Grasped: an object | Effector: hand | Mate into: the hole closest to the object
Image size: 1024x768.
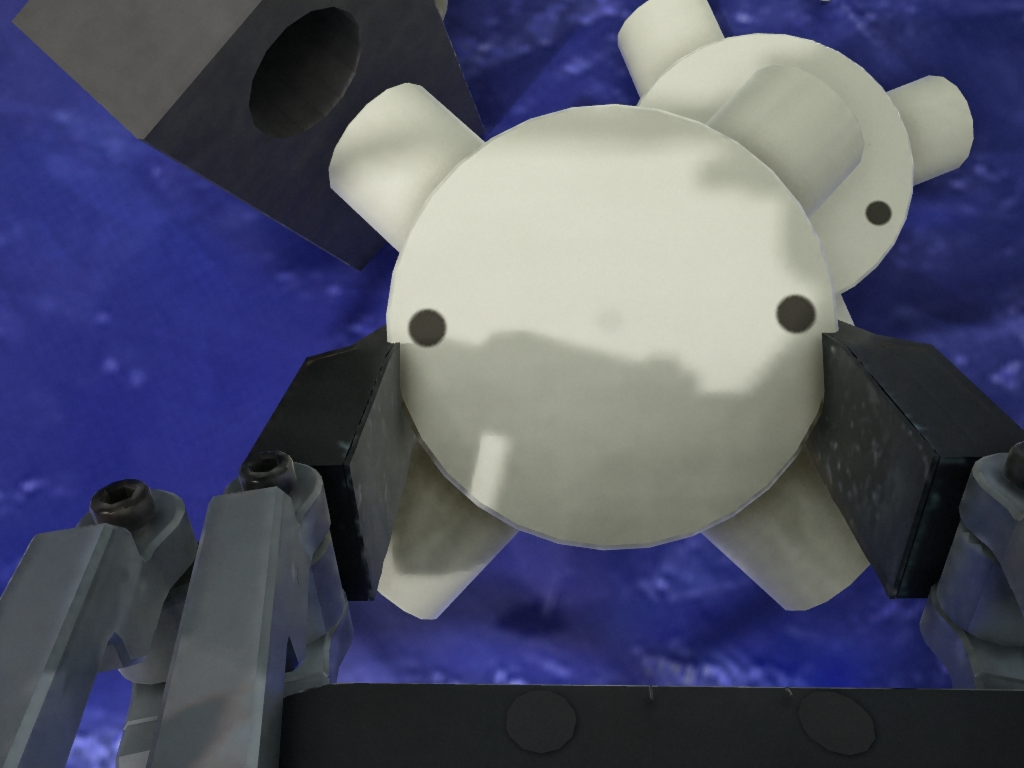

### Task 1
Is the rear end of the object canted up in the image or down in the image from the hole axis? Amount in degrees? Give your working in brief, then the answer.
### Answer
Leading end at [377, 139]
50 mm back along its center line: [578, 323]
If it were straight, that would be at [581, 319]
The difference has a component of 4.7 px down in the image
At about 5.73 px/mm, that's 4.7 / 5.73 = 0.8 mm
Its rear end leans asin(0.8 / 50) = 1° that way, so its leading end points up in the image
Answer: Down, 1 degree

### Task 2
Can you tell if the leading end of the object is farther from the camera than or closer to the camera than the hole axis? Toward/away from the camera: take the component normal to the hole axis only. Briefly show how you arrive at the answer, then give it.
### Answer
Leading end at [377, 139], hole at [308, 76]
Gap along the axis ≈ 13.4 mm
Pushed straight in, it lands at [325, 93]
Its miss has a component of 24.1 px farther from the camera
Scale that way ≈ 3.24 px/mm
Offset = 24.1 / 3.24 = 7.4 mm
Answer: Farther

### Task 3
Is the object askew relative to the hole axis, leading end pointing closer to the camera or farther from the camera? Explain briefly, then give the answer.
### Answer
If it were straight, the object would be seen about 64° from end-on
It's seen about 65° from end-on
Its rear end leans 65 - 64 = 1° farther from the camera, so its leading end points closer to the camera
Answer: Closer

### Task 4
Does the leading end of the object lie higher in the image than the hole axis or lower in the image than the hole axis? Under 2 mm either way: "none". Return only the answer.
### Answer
none
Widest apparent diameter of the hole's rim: 149 px
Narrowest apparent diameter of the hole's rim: 88 px
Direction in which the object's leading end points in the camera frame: [-0.73, -0.68, 0.08]
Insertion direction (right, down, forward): [-0.74, -0.67, 0.11]
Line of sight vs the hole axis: 57 degrees
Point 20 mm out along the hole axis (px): [390, 148]
